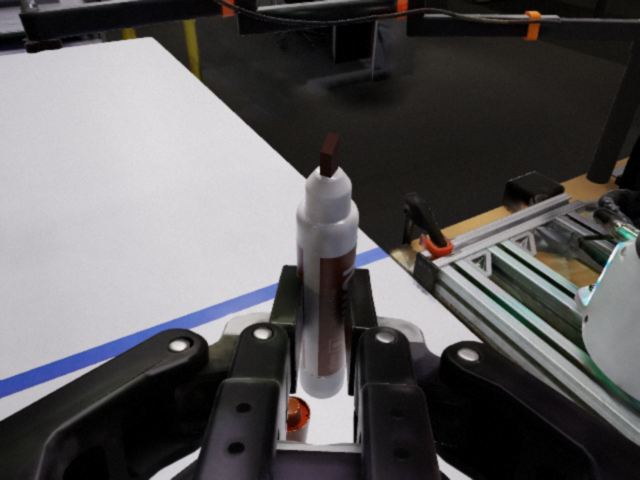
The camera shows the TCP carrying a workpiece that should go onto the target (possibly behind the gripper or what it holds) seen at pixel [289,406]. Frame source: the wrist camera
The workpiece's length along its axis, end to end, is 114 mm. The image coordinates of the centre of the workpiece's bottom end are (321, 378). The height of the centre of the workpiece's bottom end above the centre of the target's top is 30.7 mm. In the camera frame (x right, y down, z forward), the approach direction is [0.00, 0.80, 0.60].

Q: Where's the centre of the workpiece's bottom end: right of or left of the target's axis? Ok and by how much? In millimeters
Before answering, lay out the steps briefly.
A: Lower end at (321, 378), target at (289, 406)
Gap along the axis ≈ 30.7 mm
Pushed straight on, it lands at (321, 422)
Its miss has a component of 31.5 px right
Scale that way ≈ 2.23 px/mm
Offset = 31.5 / 2.23 = 14.1 mm
Answer: right, 14.1 mm
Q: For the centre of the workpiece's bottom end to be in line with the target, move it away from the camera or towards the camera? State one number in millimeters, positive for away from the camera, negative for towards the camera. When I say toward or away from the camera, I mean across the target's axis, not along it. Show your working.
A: Lower end at (321, 378), target at (289, 406)
Gap along the axis ≈ 30.7 mm
Pushed straight on, it lands at (321, 422)
Its miss has a component of 17.5 px towards the camera
Scale that way ≈ 1.97 px/mm
Offset = 17.5 / 1.97 = 8.9 mm
Answer: 8.9
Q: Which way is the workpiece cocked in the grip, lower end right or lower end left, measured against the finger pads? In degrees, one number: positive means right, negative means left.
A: 0
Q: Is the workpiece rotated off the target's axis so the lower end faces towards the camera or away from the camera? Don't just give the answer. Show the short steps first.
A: If it were straight, the workpiece would be seen about 38° from end-on
It's seen about 29° from end-on
Its rear end leans 38 - 29 = 9° towards the camera, so its lower end points away from the camera
Answer: away
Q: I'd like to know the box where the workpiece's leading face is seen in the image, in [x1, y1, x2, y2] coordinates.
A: [299, 358, 344, 399]
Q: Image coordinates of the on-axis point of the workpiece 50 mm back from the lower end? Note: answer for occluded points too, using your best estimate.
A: (324, 302)
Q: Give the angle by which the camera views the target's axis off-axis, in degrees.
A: 35 degrees
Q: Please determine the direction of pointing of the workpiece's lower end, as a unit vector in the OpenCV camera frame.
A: [-0.01, 0.70, 0.71]
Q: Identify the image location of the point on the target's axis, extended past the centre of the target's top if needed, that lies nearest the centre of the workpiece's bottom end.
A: (287, 362)
